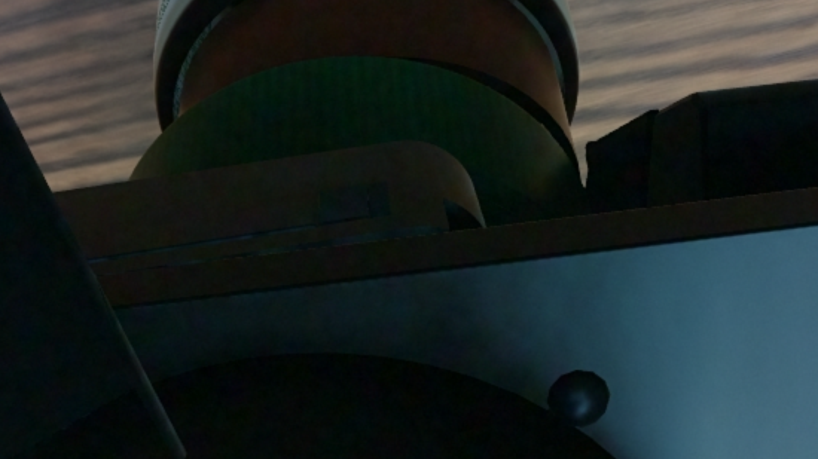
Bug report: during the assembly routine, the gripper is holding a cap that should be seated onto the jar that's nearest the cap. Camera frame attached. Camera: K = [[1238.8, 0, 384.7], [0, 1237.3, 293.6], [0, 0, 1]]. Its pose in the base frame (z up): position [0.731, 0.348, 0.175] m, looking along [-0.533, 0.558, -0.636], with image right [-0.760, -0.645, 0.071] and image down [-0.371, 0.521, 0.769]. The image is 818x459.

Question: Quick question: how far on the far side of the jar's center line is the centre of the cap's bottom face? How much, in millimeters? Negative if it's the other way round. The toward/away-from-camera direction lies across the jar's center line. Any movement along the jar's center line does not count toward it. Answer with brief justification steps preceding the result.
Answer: Leading end at (354, 271), jar at (379, 215)
Gap along the axis ≈ 10.0 mm
Pushed straight on, it lands at (351, 219)
Its miss has a component of 2.2 px to the far side
Scale that way ≈ 4.69 px/mm
Offset = 2.2 / 4.69 = 0.5 mm
=> +0.5

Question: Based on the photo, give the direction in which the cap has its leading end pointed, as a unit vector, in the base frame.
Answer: [-0.15, 0.14, -0.98]

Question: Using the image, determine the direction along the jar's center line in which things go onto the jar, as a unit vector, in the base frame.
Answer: [0.00, 0.00, -1.00]

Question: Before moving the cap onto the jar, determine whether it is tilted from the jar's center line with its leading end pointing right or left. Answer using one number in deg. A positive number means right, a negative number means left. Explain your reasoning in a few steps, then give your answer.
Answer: Leading end at (354, 271)
10 mm back along its center line: (356, 317)
If it were straight, that would be at (359, 327)
The difference has a component of 1.1 px left
At about 7.41 px/mm, that's 1.1 / 7.41 = 0.1 mm
Its tail end leans asin(0.1 / 10) = 1° that way, so its leading end points right
=> +1

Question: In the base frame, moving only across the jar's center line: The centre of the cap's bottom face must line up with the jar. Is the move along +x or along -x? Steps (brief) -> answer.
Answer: Move right ≈ 4.2 mm, along [-0.73, -0.68, 0.00]
Move to the far side ≈ -0.5 mm, along [-0.68, 0.73, 0.00]
x: 4.2 × -0.73 + -0.5 × -0.68 = -2.7 mm
=> -x

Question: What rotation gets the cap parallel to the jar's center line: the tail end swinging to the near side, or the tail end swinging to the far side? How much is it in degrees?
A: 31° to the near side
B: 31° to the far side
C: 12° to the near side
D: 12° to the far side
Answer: D

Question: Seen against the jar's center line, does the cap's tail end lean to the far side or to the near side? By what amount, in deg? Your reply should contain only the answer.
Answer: near side, 12°
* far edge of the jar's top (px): (388, 338)
